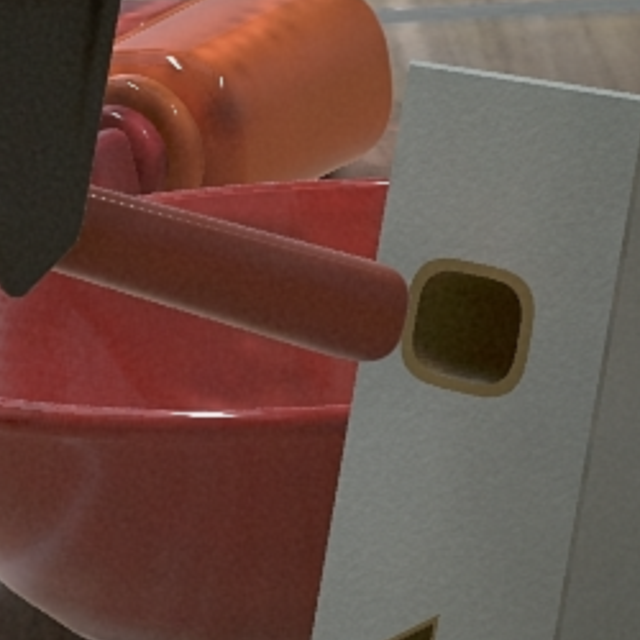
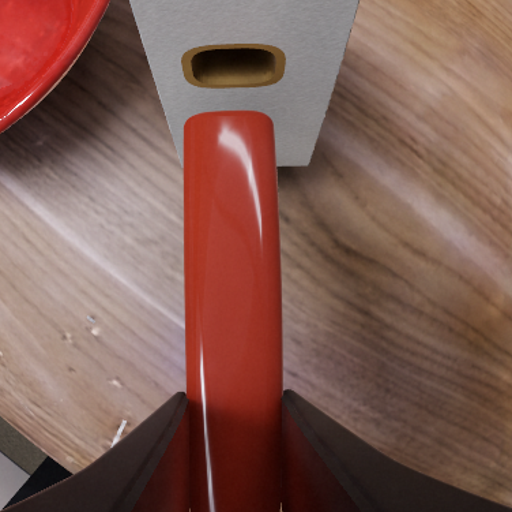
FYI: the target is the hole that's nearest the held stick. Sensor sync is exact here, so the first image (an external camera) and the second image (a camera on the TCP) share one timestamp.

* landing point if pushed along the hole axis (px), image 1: (458, 325)
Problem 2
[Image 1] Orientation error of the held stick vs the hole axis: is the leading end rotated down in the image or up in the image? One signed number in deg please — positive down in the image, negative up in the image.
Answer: +6
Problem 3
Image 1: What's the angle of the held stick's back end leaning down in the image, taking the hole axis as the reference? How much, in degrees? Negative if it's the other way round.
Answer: -6
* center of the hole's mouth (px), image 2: (233, 67)
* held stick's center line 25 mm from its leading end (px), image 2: (231, 220)
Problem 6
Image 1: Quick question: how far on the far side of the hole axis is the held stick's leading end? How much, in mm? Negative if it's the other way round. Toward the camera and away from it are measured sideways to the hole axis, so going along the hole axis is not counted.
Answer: +1.6
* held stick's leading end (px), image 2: (228, 120)
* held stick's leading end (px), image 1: (369, 313)
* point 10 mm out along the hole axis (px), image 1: (410, 320)
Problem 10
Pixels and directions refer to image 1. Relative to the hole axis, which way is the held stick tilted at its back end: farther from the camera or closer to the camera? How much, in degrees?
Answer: 1° closer
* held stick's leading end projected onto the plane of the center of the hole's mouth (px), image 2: (227, 67)
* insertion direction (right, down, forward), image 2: [0.01, -0.95, 0.31]
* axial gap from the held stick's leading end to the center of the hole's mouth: 15.9 mm
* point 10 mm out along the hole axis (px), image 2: (234, 99)
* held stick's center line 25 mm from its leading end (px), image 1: (229, 275)
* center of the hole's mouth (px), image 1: (466, 327)
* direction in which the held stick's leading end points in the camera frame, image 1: [0.74, 0.20, 0.65]
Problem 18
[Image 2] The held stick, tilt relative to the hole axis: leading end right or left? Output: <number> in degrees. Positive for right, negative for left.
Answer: -1
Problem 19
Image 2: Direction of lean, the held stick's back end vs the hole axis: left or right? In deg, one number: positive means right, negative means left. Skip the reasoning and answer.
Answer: +1
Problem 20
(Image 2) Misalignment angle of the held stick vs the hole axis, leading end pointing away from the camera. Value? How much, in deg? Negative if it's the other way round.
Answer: +6
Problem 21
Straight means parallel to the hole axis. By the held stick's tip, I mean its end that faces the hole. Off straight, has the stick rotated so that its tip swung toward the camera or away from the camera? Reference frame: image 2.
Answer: Away from the camera
